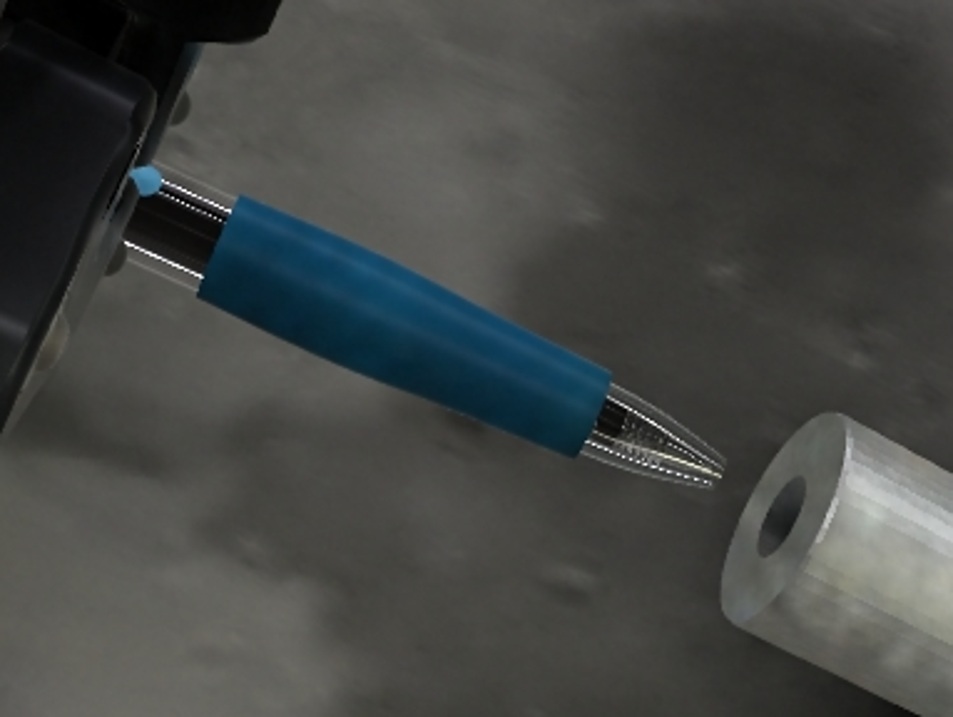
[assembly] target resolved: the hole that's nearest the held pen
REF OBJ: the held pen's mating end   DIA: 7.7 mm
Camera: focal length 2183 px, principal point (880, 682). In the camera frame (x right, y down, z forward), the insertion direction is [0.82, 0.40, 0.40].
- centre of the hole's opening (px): (781, 516)
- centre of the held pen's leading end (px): (718, 473)
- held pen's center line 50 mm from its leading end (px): (260, 264)
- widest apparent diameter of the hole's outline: 90 px
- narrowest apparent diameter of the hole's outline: 30 px
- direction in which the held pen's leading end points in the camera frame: [0.88, 0.38, 0.30]
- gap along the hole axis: 9 mm
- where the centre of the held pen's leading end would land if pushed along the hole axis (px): (792, 511)
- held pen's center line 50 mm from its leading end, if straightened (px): (272, 242)

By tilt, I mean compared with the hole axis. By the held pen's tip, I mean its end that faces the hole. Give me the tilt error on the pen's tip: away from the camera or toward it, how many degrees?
Toward the camera, 6°

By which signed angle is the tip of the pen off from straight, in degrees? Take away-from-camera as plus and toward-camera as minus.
-6°

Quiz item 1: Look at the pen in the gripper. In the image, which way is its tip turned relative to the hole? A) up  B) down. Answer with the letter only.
A

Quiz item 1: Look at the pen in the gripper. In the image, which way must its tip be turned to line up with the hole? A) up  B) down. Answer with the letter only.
B

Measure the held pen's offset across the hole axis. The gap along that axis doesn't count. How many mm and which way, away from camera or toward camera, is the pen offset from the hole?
2 mm toward the camera.

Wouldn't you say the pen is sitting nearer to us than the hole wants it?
Yes
